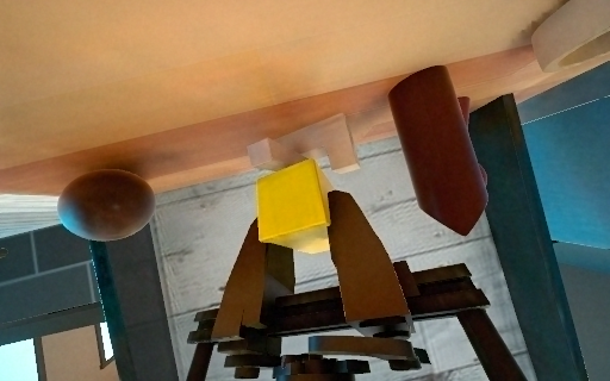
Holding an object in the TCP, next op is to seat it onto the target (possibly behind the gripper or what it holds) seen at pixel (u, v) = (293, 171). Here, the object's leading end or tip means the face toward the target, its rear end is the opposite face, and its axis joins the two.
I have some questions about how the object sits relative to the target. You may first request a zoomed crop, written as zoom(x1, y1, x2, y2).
zoom(220, 100, 380, 260)
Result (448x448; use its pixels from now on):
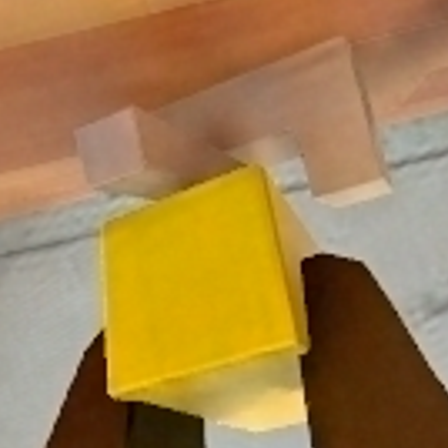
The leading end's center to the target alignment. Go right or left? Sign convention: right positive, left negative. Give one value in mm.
-5
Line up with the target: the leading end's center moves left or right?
Left
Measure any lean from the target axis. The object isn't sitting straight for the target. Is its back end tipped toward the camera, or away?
Toward
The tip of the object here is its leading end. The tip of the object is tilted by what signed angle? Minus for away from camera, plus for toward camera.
-23°
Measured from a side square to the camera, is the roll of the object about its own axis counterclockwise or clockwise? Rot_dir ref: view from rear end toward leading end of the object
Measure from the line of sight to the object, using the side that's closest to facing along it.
Counterclockwise
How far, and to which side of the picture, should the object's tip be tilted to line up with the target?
4° to the left
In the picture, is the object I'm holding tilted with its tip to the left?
No
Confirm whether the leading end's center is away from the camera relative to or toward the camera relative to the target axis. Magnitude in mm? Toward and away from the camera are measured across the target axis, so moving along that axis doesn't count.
Unclear from this view: somewhere between 12 mm toward and 4 mm away. I'd look again from closer, or from another side.
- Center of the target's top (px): [204, 201]
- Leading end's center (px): [244, 258]
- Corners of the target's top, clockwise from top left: [85, 191], [149, 169], [271, 207], [233, 218]
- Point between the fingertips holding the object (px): [246, 323]
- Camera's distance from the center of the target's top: 11.2 cm
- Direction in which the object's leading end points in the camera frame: [-0.15, -0.88, 0.45]
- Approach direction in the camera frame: [-0.24, -0.97, 0.07]
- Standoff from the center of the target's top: 13 mm
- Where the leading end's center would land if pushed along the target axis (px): [229, 195]
